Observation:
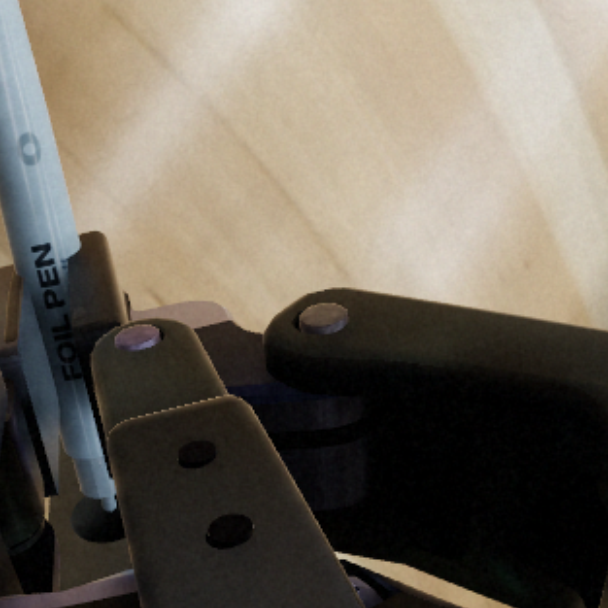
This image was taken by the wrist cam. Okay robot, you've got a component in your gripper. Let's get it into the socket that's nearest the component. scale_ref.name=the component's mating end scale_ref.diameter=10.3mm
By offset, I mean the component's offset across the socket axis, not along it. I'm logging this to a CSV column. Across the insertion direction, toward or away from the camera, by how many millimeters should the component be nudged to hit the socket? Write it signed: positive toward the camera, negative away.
-3.6
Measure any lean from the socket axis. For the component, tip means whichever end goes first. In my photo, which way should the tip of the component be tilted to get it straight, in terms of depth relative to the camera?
Away from the camera
